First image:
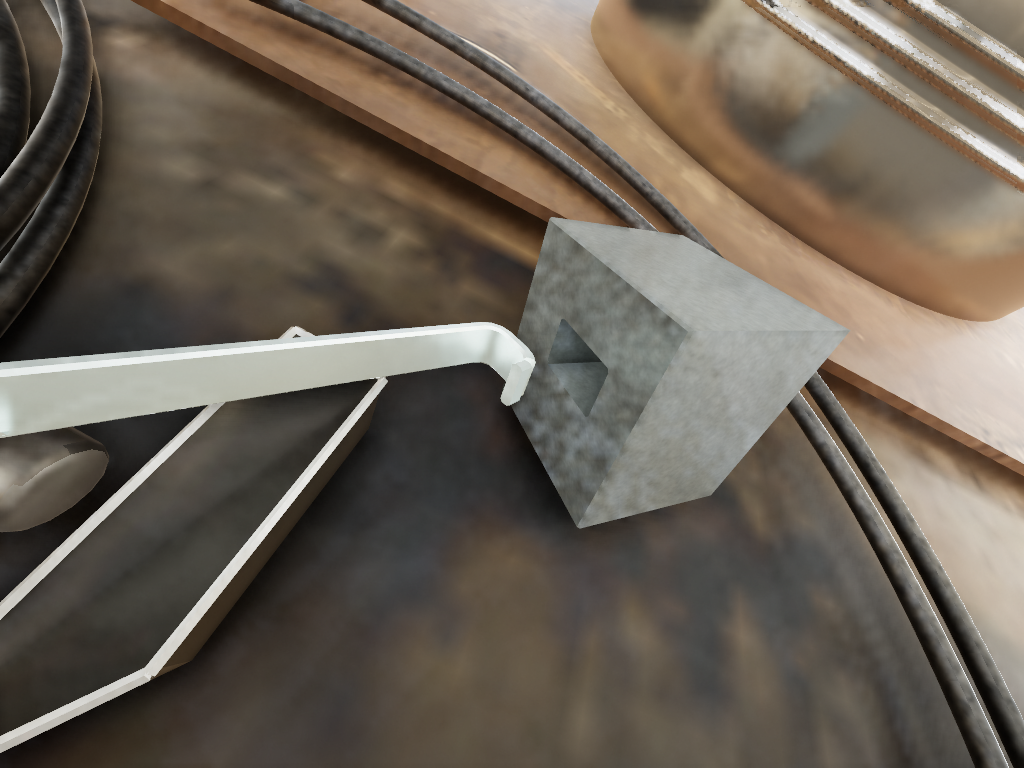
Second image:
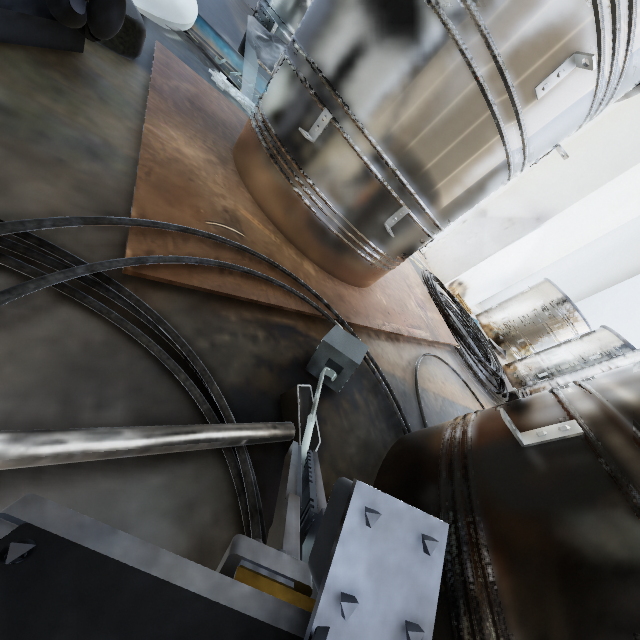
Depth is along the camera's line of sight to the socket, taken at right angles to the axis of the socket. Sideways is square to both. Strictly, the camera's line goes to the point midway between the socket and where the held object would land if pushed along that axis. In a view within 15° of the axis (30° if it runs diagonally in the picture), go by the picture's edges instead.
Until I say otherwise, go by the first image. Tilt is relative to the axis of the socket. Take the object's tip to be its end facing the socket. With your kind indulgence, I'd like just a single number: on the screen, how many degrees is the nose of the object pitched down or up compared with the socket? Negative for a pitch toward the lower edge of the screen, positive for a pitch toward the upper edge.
+5.9°
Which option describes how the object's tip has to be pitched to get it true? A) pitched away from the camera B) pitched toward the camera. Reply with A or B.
B
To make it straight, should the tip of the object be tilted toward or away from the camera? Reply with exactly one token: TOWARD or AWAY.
TOWARD
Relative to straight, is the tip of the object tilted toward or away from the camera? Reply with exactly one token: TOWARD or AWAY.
AWAY
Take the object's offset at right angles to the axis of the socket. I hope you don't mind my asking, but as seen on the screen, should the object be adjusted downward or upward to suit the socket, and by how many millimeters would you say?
Downward, 1.9 mm
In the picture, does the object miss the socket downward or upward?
It misses upward in the picture.
